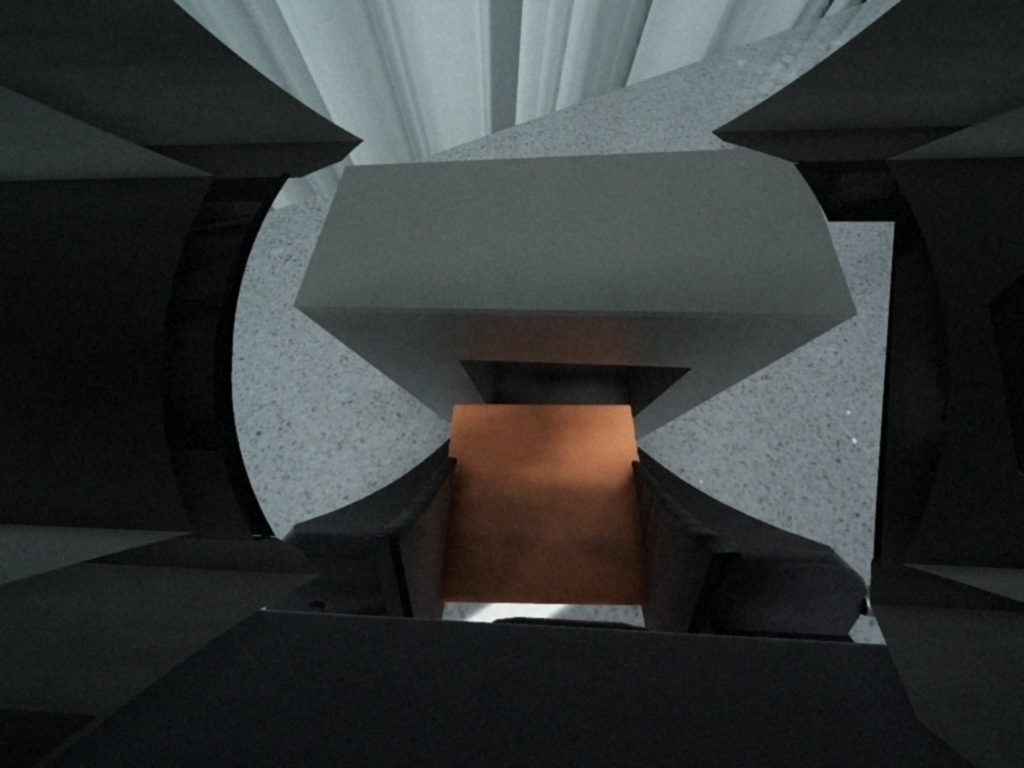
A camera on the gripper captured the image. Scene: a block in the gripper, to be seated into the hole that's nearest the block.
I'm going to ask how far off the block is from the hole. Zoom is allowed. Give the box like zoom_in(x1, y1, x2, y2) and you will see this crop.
zoom_in(300, 260, 760, 720)
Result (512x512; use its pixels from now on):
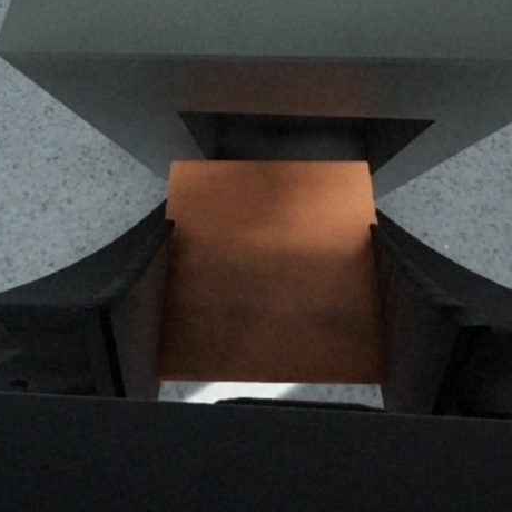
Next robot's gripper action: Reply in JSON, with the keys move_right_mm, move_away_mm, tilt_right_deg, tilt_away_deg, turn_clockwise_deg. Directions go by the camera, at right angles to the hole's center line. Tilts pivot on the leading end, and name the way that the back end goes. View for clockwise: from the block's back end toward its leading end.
{"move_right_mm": 10.2, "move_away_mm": -21.4, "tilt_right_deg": -4, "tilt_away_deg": 4, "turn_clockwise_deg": -4}
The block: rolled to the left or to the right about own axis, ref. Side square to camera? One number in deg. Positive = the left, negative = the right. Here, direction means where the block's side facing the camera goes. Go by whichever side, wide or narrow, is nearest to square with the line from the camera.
-3
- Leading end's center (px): [263, 186]
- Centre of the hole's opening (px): [293, 152]
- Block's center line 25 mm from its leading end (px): [265, 252]
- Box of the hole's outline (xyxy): [176, 110, 437, 178]
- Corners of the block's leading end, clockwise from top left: [169, 159], [369, 159], [326, 204], [195, 203]
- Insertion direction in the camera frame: [0.08, -0.94, 0.33]
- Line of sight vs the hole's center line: 72 degrees
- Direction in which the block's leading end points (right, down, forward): [0.01, -0.91, 0.41]
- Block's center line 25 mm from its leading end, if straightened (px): [260, 252]
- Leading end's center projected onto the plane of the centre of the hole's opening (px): [264, 167]
